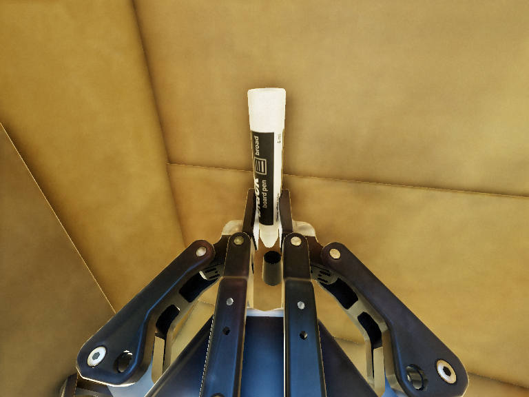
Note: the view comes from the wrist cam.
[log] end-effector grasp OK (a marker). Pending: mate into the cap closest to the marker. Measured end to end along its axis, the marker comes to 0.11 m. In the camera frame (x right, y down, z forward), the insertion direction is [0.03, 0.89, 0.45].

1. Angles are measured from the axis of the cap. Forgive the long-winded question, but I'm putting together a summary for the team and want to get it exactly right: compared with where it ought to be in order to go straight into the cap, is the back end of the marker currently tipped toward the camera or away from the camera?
Toward

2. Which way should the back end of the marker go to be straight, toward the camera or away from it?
Away from the camera, by 8°.

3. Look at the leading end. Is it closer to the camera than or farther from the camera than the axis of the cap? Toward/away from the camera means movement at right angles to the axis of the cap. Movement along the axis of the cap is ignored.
farther

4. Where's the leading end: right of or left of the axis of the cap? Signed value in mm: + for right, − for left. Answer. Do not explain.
-2.6

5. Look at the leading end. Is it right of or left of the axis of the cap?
left

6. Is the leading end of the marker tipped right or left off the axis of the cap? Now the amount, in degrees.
0°

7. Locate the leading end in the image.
x=269, y=243

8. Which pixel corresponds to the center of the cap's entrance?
x=272, y=257

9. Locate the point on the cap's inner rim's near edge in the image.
x=272, y=264

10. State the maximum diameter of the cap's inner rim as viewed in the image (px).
17

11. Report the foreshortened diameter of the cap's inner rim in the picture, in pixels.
13

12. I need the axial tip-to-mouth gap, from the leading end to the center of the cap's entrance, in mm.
12.8

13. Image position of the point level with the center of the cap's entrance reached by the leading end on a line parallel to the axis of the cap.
x=269, y=255

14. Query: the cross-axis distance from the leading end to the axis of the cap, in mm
3.5
